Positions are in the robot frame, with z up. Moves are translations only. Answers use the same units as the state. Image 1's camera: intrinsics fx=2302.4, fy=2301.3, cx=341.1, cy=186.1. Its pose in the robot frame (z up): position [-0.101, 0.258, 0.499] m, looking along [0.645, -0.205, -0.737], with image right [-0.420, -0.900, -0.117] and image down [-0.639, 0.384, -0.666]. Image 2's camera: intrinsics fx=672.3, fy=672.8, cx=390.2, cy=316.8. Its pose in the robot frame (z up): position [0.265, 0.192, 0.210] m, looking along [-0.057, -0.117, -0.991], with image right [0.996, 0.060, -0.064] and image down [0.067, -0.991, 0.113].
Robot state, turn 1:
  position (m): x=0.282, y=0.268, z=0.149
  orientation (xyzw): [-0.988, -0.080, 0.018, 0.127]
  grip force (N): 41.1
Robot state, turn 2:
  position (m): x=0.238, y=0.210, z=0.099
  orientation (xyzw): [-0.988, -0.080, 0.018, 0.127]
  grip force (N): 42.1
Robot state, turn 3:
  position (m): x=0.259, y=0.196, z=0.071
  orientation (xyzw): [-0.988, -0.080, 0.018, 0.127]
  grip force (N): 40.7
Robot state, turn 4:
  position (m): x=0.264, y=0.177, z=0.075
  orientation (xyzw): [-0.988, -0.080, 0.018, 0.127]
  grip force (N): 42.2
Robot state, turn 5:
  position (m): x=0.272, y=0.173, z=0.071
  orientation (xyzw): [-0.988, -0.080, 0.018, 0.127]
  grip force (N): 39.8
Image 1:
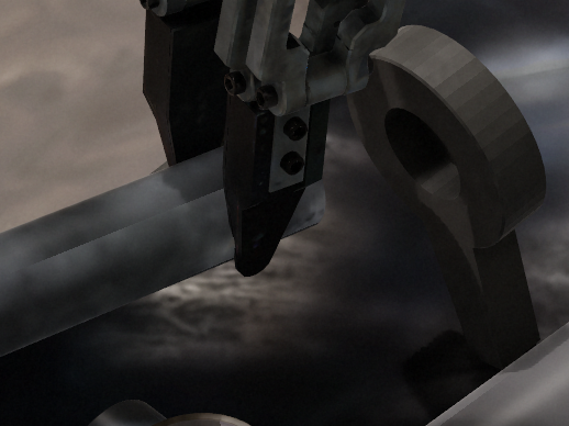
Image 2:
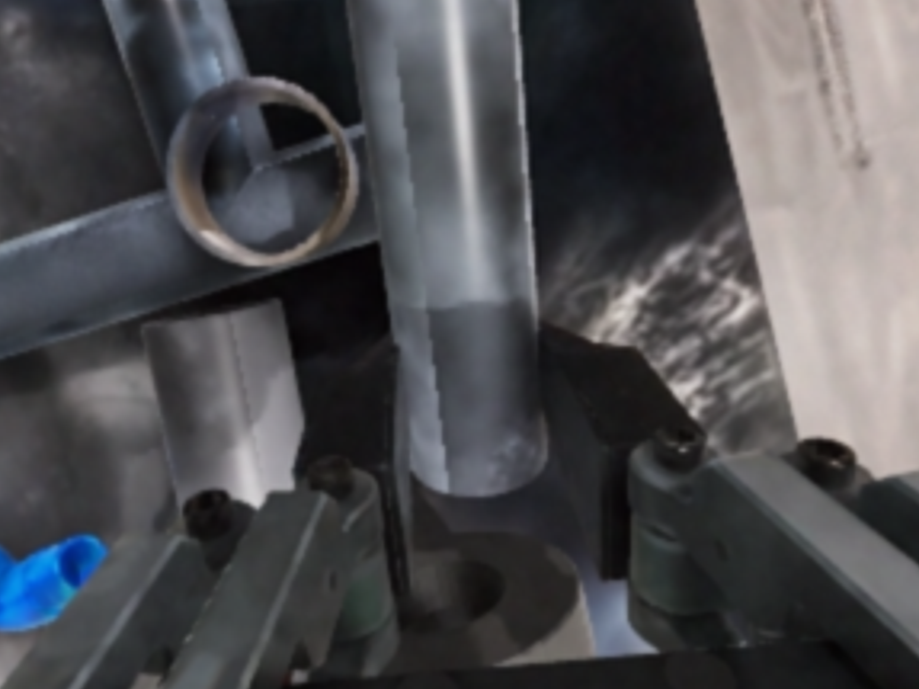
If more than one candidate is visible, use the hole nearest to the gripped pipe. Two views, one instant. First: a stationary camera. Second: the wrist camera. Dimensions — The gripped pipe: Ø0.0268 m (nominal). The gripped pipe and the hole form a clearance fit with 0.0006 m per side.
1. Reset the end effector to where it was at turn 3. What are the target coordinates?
x=0.259, y=0.196, z=0.071

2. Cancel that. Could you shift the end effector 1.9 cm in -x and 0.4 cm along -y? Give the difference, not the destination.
x=-0.019, y=-0.004, z=0.000

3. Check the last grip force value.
39.8 N
